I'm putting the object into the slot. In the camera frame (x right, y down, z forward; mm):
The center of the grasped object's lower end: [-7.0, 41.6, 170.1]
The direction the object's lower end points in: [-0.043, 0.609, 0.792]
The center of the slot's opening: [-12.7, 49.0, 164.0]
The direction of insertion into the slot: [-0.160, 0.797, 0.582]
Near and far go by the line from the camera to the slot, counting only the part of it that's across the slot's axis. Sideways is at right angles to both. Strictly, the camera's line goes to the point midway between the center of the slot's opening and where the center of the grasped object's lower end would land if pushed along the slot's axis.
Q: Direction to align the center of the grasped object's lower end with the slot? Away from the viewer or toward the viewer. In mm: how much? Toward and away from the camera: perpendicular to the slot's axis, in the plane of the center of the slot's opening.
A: 9.9 mm toward
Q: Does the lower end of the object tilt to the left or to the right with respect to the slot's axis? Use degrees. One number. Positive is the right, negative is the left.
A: 5
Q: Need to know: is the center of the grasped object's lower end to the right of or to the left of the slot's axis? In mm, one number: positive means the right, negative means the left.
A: 4.2
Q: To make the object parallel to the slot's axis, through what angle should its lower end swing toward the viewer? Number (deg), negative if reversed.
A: 17
